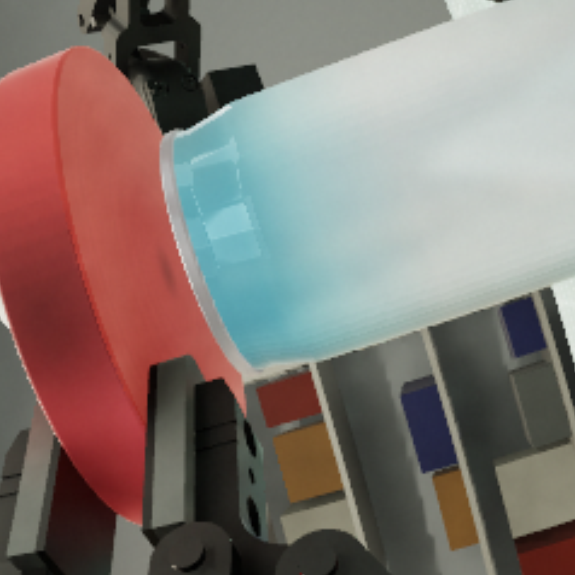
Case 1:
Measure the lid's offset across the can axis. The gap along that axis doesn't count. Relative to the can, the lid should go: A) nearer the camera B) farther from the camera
A

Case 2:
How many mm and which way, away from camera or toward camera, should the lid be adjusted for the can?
5.2 mm toward the camera.

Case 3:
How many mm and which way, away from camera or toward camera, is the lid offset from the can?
5.2 mm away from the camera.
